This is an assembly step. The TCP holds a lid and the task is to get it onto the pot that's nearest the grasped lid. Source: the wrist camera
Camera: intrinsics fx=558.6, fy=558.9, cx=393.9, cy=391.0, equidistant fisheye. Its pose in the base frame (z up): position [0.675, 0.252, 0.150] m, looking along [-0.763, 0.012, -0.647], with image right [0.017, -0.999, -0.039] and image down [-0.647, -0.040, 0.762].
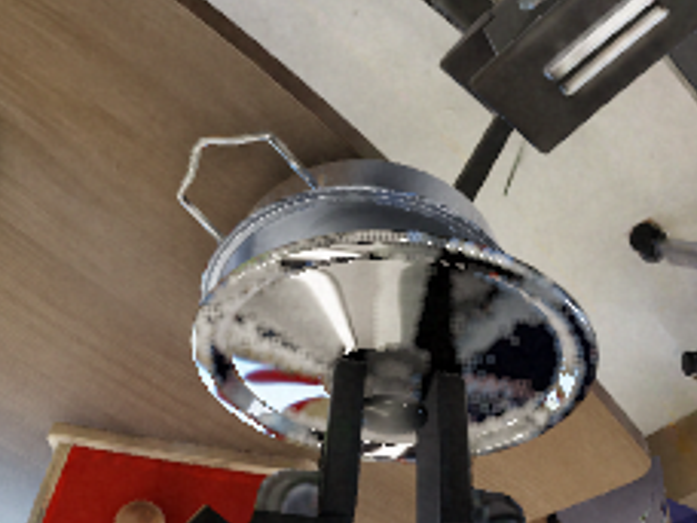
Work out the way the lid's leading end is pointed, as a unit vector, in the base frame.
[0.18, -0.01, -0.98]
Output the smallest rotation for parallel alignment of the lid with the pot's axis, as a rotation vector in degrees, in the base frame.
[0, 10, 0]
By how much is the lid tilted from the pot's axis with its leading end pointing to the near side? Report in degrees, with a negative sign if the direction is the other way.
10
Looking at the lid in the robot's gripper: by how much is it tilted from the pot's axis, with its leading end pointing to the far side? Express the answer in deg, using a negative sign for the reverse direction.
-10
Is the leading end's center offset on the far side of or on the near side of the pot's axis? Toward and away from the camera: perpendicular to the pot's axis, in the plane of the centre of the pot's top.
Near side
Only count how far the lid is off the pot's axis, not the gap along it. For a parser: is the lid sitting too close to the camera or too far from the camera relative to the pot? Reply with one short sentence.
It is too close to the camera.
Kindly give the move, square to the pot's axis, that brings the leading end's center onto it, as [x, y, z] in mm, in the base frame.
[-13.8, 10.4, 0.0]
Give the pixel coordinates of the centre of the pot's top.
x=361, y=334
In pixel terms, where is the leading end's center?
x=393, y=371
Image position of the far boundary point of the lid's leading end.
x=383, y=443
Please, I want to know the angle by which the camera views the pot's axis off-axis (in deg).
44
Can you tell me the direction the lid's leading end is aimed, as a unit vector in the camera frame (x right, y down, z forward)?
[0.05, -0.87, 0.50]
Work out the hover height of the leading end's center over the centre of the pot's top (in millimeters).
26.8
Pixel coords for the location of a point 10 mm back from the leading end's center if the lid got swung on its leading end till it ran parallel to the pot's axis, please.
x=391, y=403
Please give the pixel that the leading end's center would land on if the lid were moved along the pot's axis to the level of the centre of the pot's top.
x=397, y=300
